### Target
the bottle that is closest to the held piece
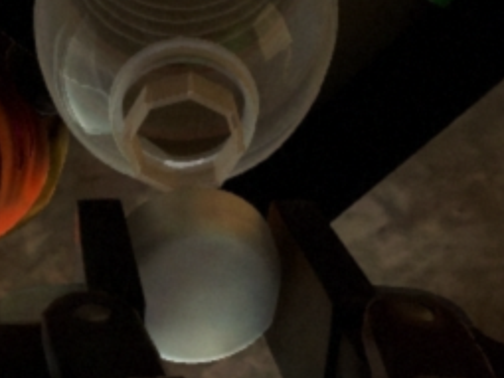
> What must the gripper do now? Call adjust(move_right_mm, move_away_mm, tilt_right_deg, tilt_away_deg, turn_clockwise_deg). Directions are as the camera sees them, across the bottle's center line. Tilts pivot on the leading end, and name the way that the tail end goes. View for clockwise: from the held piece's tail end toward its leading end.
adjust(-0.9, -5.3, -8, 3, 0)
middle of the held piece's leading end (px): (189,260)
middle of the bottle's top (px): (183,146)
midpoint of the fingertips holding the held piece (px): (188,256)
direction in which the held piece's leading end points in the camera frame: [-0.02, -0.52, 0.85]
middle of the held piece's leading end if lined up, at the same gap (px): (183,232)
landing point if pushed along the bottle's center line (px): (188,171)
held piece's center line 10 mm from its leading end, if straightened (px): (190,298)
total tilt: 8°
